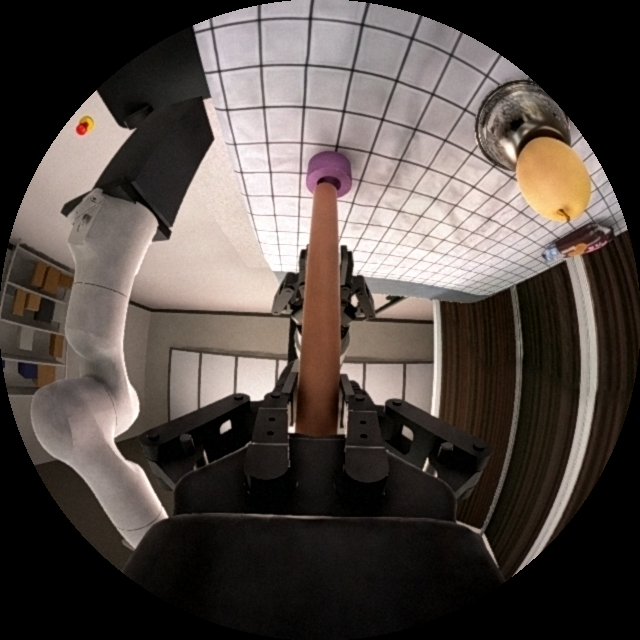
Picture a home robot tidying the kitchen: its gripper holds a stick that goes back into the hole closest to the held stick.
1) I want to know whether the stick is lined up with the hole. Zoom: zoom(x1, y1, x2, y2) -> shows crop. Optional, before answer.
zoom(270, 130, 390, 250)
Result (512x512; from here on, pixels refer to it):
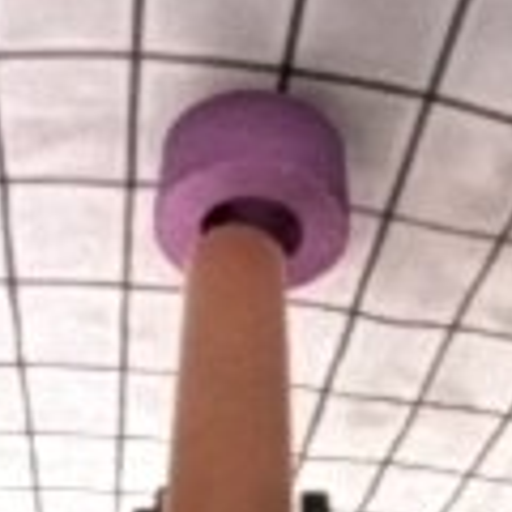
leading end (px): (235, 262)
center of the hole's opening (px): (251, 233)
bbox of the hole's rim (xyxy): [199, 196, 304, 267]
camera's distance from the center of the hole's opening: 26.5 cm
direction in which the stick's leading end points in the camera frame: [0.04, -0.91, 0.41]
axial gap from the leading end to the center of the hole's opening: 9.6 mm
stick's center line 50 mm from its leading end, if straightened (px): (228, 411)
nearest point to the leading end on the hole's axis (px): (250, 257)
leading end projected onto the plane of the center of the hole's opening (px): (236, 238)
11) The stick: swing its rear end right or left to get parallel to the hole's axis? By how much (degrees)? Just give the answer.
0 degrees
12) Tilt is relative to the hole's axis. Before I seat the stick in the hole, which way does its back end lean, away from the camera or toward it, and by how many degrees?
Toward the camera, by 13 degrees.
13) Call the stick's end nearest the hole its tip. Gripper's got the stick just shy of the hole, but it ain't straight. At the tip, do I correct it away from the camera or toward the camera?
Toward
